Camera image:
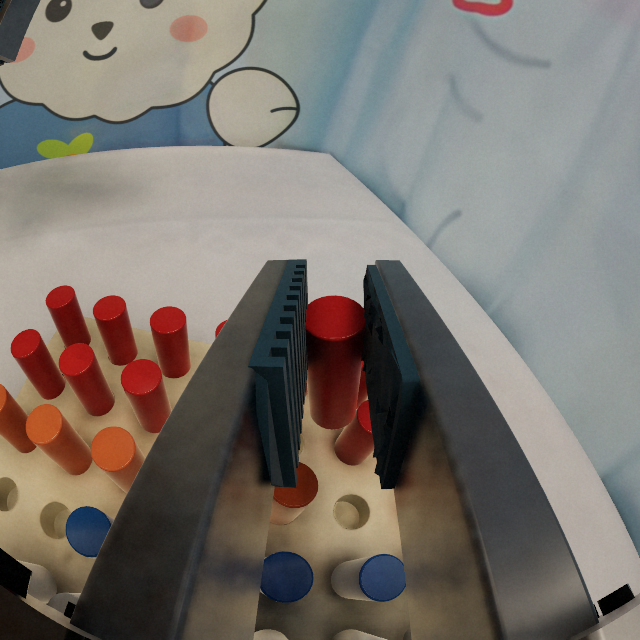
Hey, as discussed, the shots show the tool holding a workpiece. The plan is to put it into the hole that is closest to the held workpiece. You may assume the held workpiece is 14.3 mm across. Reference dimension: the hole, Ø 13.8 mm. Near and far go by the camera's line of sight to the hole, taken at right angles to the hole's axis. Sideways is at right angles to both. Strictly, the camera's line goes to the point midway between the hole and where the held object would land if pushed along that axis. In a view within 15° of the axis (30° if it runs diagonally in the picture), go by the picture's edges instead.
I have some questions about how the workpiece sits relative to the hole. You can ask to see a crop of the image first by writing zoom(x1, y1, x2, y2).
zoom(190, 260, 470, 540)
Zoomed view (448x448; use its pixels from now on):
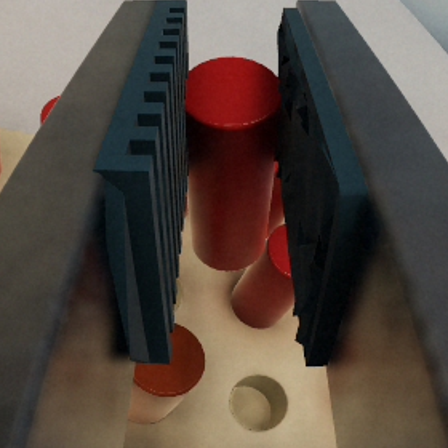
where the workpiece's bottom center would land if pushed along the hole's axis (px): [194, 302]
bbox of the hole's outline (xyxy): [125, 265, 182, 316]
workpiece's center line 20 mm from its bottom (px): [229, 178]
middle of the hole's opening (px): [154, 290]
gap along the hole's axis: 32 mm
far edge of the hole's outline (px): [165, 268]
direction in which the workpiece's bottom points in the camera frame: [0.02, 0.72, 0.69]

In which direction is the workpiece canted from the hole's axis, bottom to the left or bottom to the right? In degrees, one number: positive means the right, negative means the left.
14

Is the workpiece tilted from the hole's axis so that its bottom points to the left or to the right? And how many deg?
14 degrees right
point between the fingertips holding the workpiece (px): [229, 77]
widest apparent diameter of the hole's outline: 57 px
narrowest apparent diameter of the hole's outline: 51 px
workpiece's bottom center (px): [228, 240]
